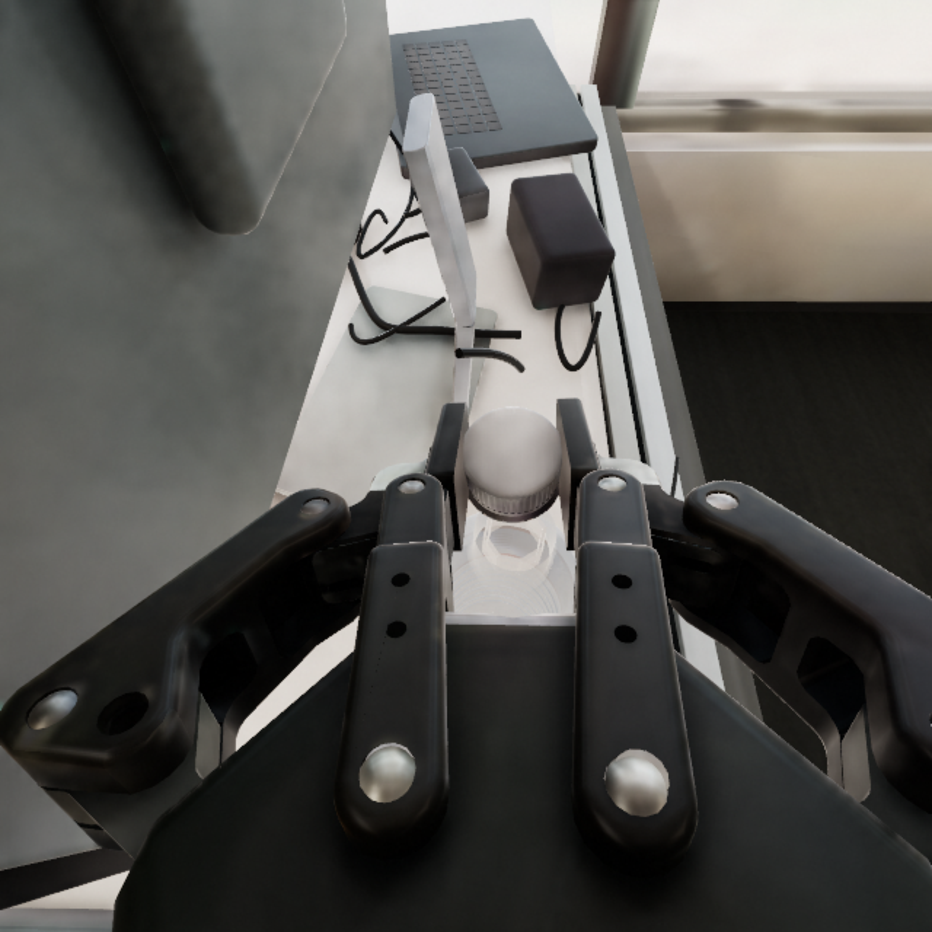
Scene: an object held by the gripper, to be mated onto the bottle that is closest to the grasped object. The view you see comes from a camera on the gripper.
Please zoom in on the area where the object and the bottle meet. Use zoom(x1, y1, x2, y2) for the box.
zoom(420, 420, 620, 620)
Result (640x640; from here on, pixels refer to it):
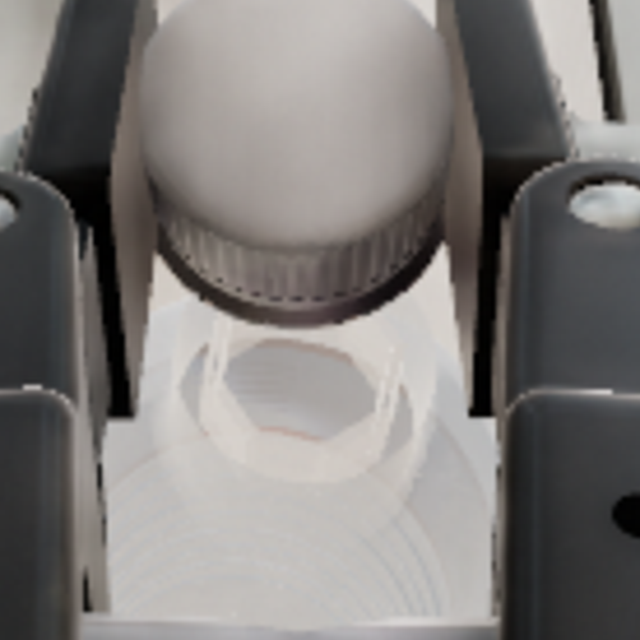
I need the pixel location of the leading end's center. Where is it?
[296, 180]
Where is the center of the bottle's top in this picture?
[304, 359]
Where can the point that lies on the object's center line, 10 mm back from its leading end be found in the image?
[294, 130]
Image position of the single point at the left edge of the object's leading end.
[140, 158]
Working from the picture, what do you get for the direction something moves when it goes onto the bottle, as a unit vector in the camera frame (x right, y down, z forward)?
[0.00, 0.51, 0.86]
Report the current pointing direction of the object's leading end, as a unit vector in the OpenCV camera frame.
[0.09, 0.42, 0.90]
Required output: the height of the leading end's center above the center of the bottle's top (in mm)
36.6
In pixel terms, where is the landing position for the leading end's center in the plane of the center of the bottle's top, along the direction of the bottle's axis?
[270, 353]
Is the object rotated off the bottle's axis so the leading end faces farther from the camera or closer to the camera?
Farther
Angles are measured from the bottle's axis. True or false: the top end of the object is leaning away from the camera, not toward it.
False
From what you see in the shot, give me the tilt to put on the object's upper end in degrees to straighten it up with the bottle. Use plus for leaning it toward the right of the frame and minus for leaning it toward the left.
4°
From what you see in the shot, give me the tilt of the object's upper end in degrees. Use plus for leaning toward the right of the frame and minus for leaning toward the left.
-4°
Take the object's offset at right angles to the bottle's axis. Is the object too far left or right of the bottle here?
left
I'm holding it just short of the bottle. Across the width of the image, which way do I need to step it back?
To the right.
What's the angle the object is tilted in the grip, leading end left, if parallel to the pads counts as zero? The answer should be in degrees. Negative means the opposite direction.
0
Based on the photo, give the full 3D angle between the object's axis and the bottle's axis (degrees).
8
